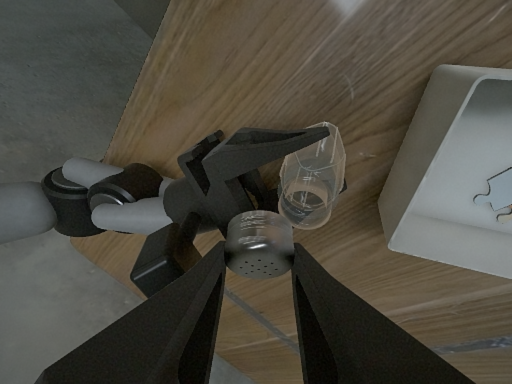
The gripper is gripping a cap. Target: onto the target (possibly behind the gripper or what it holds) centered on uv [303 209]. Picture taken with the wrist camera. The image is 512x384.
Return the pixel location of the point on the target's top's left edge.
(278, 201)

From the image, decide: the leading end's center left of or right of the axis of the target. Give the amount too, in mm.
Left, 18.8 mm

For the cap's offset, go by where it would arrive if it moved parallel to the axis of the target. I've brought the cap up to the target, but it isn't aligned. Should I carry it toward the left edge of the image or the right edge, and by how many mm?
The right edge, 18.8 mm

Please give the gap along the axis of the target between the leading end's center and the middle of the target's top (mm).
22.2 mm

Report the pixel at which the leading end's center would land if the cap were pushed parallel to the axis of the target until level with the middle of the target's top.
(270, 205)

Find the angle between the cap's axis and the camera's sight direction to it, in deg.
56°

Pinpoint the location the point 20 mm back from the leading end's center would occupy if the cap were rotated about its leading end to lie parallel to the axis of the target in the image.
(247, 259)

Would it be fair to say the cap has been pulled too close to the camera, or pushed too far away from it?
pushed

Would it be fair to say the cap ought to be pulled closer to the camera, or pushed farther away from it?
pulled

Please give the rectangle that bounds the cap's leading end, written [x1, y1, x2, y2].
[227, 210, 292, 246]

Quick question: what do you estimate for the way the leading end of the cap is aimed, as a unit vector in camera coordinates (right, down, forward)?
[0.04, -0.73, 0.69]

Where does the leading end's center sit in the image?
(260, 230)

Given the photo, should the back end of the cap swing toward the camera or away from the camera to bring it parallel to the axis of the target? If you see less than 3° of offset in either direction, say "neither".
Toward

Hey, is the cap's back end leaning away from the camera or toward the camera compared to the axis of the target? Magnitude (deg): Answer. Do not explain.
Away, 11°

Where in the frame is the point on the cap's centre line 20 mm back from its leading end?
(258, 266)

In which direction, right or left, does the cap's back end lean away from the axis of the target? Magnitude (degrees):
Right, 17°

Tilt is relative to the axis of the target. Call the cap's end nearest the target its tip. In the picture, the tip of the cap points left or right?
left
